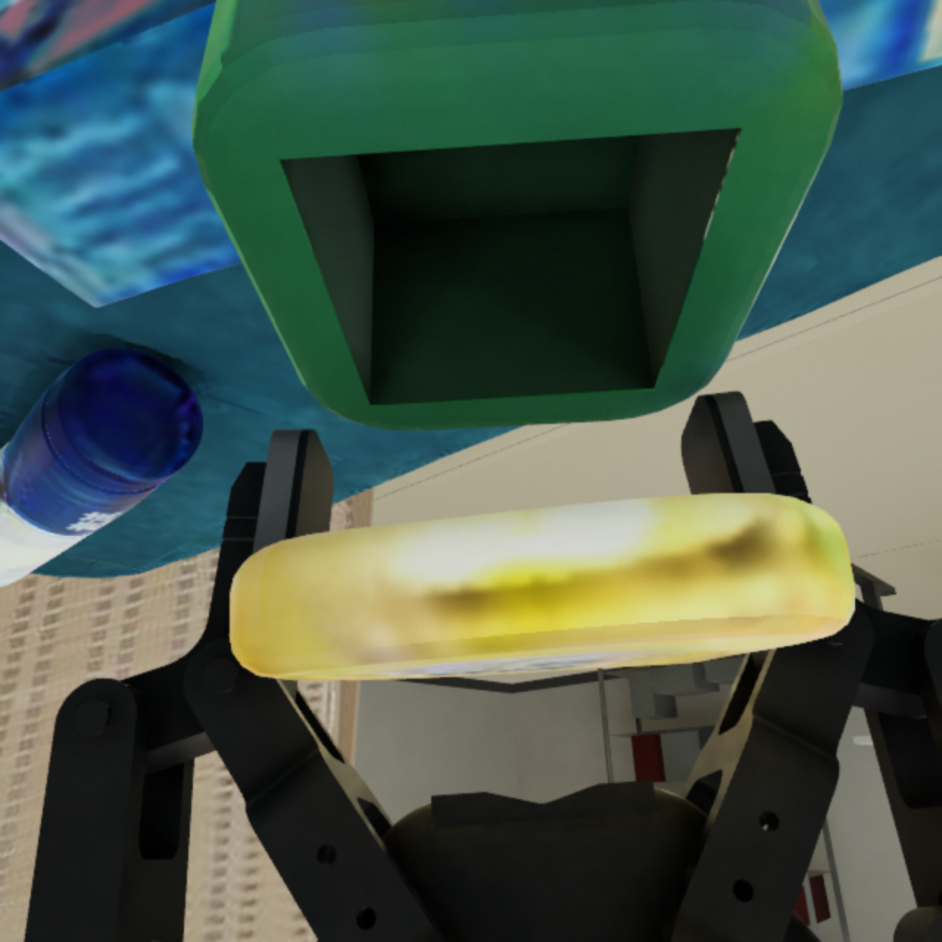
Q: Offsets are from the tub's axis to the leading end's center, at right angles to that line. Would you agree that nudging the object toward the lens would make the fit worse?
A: No

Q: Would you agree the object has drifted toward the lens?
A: No

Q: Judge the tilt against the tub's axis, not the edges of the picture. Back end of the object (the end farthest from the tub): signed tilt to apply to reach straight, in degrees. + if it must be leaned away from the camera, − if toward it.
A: -7°

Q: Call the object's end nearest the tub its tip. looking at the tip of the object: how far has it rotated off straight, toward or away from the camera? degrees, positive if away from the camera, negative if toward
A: -7°

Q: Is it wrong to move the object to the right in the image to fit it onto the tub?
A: No

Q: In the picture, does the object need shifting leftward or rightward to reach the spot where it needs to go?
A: It needs shifting rightward.

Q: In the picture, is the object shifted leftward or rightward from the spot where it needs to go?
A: It's shifted leftward.
